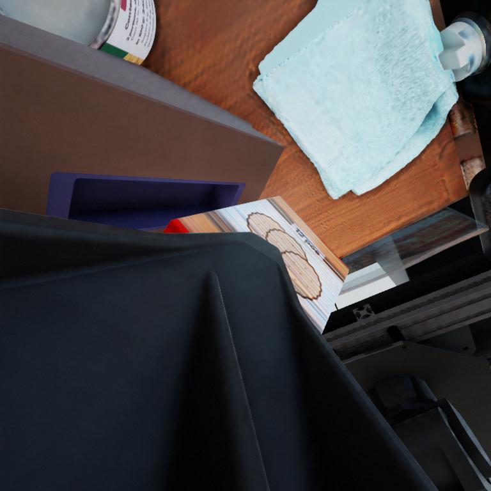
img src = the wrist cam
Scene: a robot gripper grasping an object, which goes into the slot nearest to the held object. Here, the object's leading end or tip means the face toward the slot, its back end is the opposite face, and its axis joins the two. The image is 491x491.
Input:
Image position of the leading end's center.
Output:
x=230, y=217
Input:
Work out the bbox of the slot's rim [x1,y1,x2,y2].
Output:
[64, 177, 239, 238]
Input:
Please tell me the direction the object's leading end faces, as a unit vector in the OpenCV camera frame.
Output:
[-0.65, -0.74, 0.15]
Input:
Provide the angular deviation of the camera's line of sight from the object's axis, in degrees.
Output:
75 deg
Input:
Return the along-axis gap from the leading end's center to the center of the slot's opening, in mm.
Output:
19.8 mm
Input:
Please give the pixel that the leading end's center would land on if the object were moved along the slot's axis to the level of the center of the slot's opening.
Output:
x=195, y=191
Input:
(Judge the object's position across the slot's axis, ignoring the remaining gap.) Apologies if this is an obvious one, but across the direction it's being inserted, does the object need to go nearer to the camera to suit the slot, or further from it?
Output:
nearer
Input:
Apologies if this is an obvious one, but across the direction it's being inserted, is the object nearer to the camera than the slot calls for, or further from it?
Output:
further
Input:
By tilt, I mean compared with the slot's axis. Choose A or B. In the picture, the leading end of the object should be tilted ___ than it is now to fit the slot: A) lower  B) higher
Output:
A
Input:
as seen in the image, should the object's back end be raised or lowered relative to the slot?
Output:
it should be raised.
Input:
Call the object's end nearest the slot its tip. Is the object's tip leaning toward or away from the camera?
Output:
It's leaning toward the camera.
